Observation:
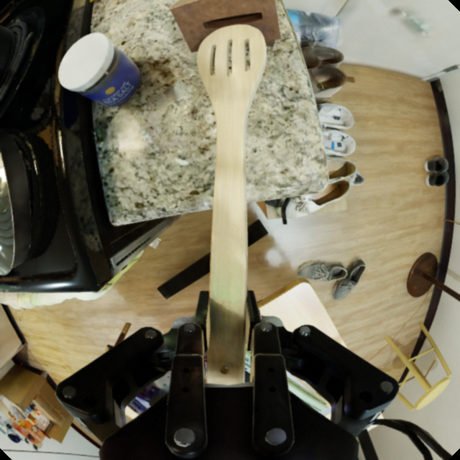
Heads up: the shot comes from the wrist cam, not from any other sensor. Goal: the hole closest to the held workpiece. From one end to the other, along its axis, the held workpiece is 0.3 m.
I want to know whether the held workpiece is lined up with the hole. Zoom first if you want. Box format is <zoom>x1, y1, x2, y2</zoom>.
<zoom>110, 0, 370, 260</zoom>
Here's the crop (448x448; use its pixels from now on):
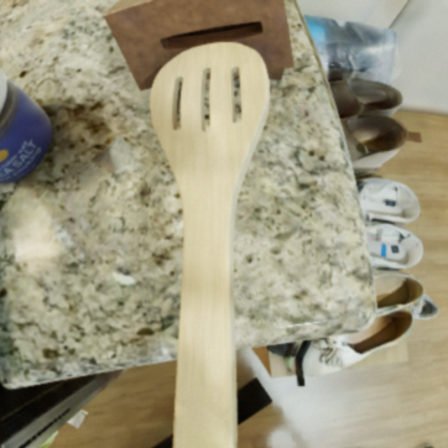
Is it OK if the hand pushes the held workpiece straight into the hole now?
No. Swing the held workpiece's rear end 6.7° left and 11.2° towards the camera, pivoting on its leading end. Move the held workpiece 1.1 mm left and 4.8 mm towards the camera. Then guide it straight in.
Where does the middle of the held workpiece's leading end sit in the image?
(210, 46)
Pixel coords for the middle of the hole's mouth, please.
(211, 36)
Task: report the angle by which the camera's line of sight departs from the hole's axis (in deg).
20.9
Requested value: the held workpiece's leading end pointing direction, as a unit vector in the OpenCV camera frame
[0.02, -1.00, 0.04]
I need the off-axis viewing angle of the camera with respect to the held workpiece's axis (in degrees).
34.3
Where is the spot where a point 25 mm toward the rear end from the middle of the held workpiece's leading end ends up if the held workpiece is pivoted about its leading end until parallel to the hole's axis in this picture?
(206, 63)
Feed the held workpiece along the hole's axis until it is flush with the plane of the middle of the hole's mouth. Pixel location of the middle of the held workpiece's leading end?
(211, 43)
